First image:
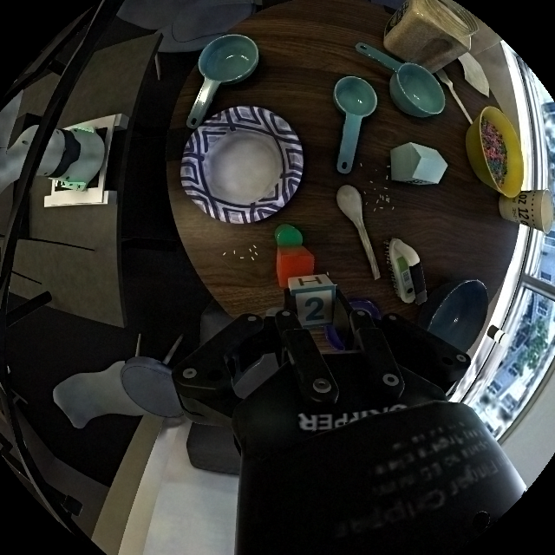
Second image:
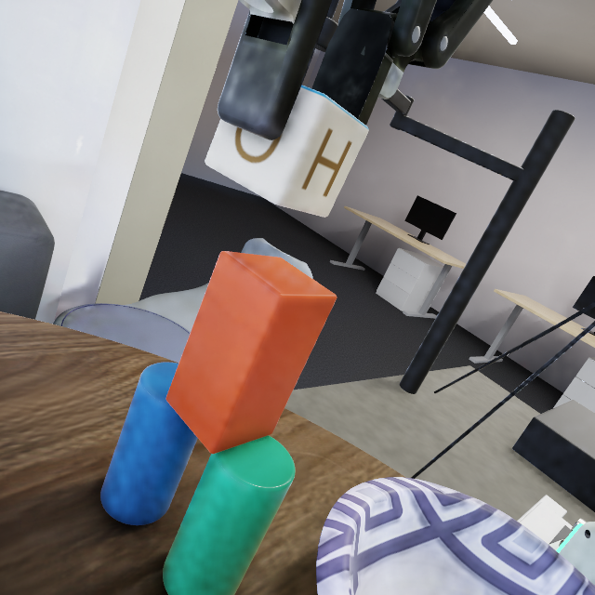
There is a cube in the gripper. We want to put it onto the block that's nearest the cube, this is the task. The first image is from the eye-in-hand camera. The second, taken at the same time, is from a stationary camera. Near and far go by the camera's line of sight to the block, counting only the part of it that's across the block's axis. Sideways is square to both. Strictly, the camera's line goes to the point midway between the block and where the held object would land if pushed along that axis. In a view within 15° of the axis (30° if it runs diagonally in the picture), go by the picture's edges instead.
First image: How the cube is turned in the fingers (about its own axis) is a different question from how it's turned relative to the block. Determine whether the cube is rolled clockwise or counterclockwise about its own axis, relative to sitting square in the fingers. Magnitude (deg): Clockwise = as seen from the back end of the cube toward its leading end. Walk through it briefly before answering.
Across its leading end, its midline runs from [289, 295] to [326, 291]
Square in the fingers, that would run from [289, 293] to [326, 293]
So it's rolled about 8° counterclockwise
So: 8° counterclockwise
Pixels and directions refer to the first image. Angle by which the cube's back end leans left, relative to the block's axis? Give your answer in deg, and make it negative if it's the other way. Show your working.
Leading end at [308, 293]
30 mm back along its center line: [314, 308]
If it were straight, that would be at [315, 308]
The difference has a component of 1.1 px left
At about 1.45 px/mm, that's 1.1 / 1.45 = 0.8 mm
Its back end leans asin(0.8 / 30) = 2° that way, so its leading end points right
So: 2
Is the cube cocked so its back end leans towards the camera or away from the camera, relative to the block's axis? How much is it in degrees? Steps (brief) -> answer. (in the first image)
If it were straight, the cube would be seen about 23° from end-on
It's seen about 22° from end-on
Its back end leans 23 - 22 = 1° towards the camera, so its leading end points away from the camera
So: 1° towards
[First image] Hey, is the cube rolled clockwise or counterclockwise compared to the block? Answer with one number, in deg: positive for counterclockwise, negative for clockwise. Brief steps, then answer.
Across its leading end, its midline runs from [289, 295] to [326, 291]
Matched to the block, that would run from [289, 292] to [326, 294]
So it's rolled about 8° counterclockwise
So: 8
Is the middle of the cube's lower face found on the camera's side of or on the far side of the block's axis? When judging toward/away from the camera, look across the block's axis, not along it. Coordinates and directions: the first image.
far side
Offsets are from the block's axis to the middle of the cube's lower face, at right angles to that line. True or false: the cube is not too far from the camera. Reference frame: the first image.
False
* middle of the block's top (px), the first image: [297, 271]
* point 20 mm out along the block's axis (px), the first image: [300, 278]
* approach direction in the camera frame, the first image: [-0.05, -0.29, 0.96]
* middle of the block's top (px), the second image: [280, 273]
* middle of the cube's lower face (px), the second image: [267, 192]
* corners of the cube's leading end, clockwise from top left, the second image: [201, 163], [261, 182], [328, 219], [276, 206]
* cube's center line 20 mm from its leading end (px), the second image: [294, 130]
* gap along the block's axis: 21.8 mm
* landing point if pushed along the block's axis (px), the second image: [243, 255]
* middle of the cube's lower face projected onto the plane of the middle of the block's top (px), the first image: [303, 284]
